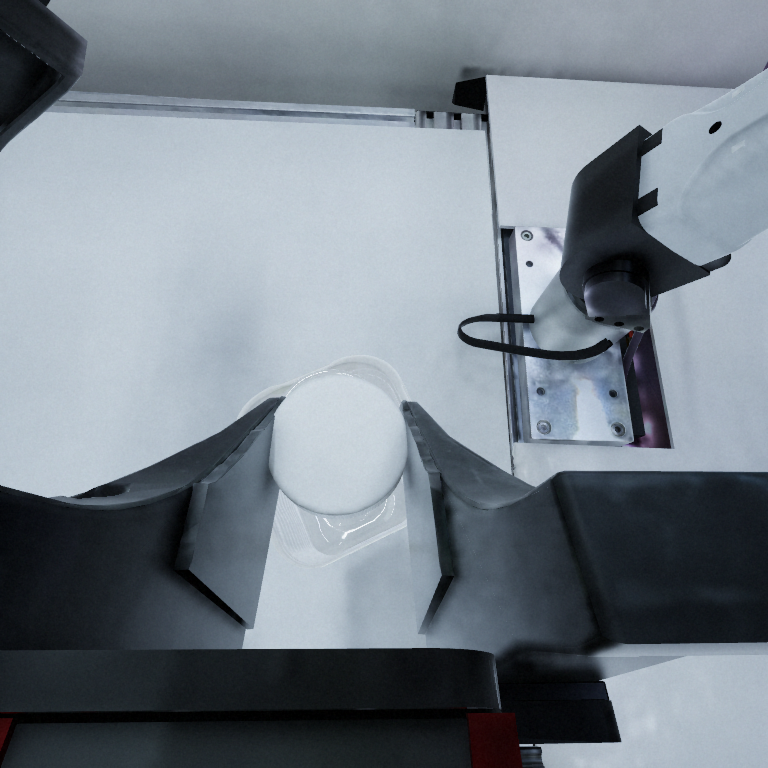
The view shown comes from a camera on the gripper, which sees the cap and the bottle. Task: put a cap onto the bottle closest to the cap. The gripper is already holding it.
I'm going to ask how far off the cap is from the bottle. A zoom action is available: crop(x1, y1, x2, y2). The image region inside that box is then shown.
crop(110, 350, 430, 670)
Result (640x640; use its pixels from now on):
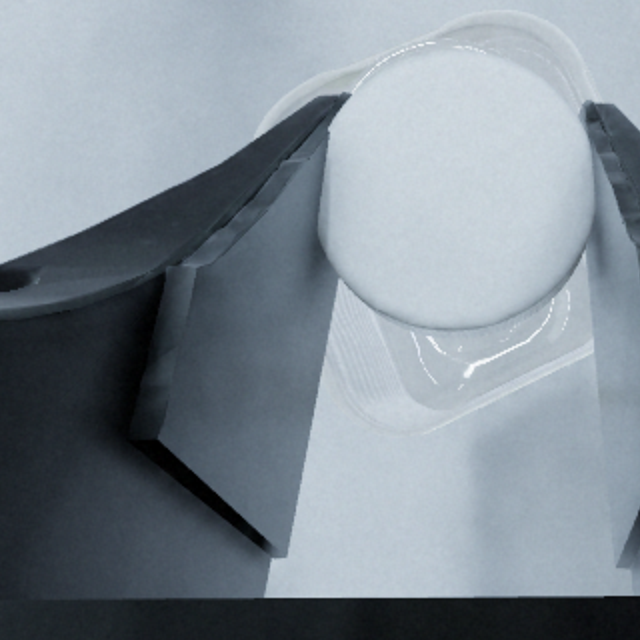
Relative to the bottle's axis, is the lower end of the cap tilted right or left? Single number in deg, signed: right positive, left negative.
0
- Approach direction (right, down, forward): [-0.05, 0.32, 0.95]
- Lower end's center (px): [459, 200]
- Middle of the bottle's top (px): [442, 141]
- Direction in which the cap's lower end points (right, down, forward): [-0.04, 0.34, 0.94]
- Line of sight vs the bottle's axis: 15°
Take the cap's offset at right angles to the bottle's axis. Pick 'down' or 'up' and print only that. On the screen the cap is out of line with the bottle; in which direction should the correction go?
up
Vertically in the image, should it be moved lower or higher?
Higher
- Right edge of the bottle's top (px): [553, 142]
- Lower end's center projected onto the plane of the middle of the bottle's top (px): [461, 208]
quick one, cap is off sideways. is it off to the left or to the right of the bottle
to the right
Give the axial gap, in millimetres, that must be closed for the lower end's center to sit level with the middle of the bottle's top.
Can't tell exactly from nearly end-on: about 1 to 17 mm. A look from the side would help.
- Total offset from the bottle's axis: 11.1 mm
